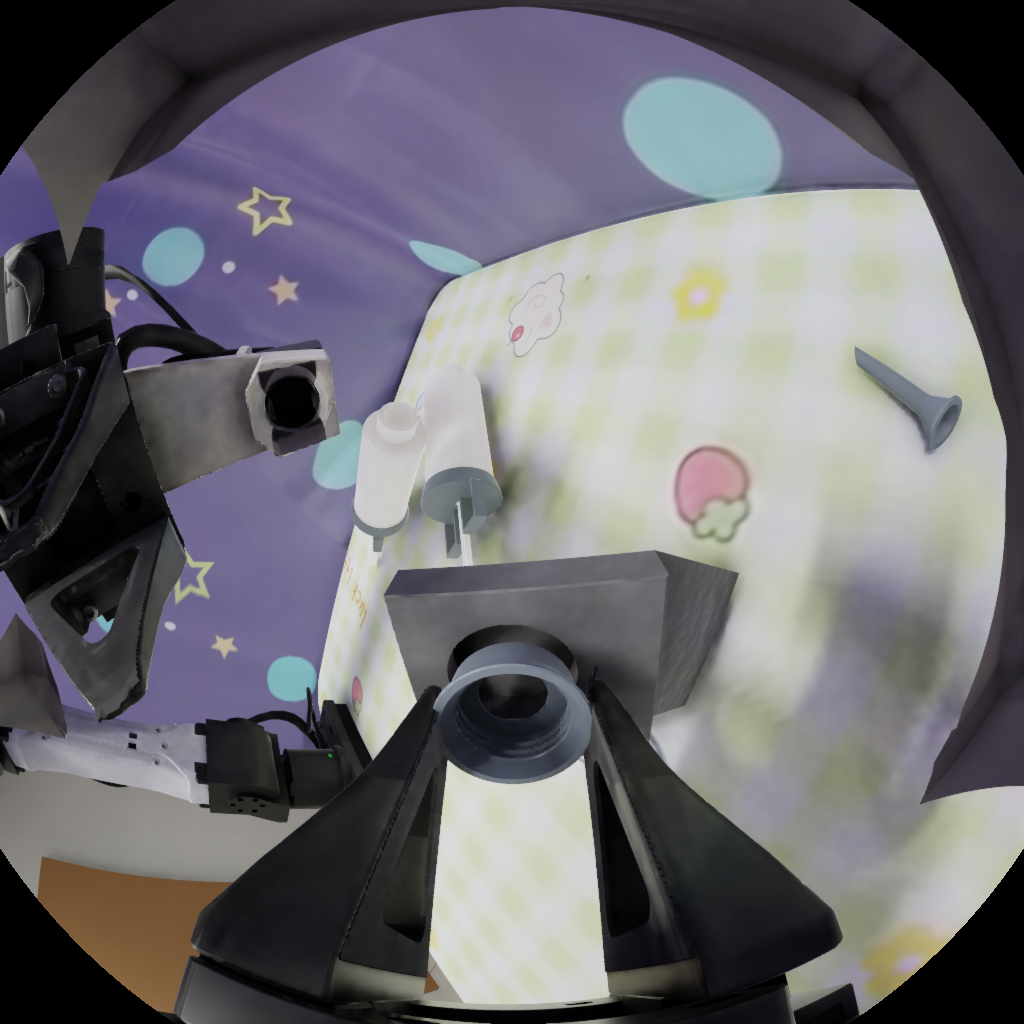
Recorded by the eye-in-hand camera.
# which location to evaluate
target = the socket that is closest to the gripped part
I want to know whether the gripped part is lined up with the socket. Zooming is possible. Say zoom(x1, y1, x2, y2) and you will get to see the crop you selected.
zoom(420, 580, 640, 800)
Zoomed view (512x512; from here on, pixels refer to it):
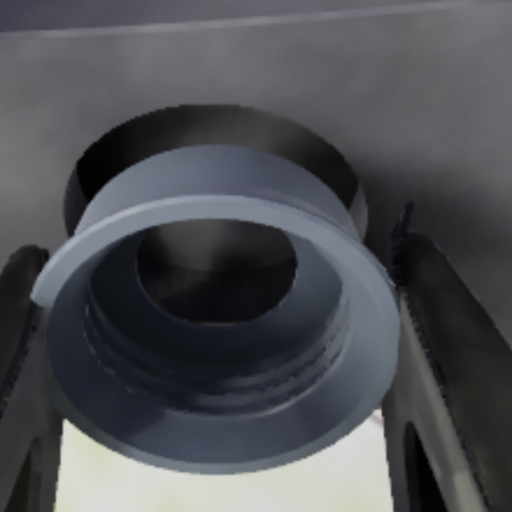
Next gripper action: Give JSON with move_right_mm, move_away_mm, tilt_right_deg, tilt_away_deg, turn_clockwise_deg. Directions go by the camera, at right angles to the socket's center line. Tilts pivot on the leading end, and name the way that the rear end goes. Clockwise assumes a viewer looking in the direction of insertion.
{"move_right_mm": -0.5, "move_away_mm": 0.0, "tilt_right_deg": -1, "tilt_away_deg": 10, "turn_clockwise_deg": 0}
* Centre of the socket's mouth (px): [214, 224]
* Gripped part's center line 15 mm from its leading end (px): [214, 352]
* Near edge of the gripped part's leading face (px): [223, 140]
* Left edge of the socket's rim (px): [63, 212]
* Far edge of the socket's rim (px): [208, 322]
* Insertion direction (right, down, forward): [0.04, -0.35, 0.93]
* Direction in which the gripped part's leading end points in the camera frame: [0.02, -0.19, 0.98]
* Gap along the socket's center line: 6 mm
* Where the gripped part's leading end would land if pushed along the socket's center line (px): [219, 225]
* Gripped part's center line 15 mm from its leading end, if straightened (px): [210, 370]
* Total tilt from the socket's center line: 10°
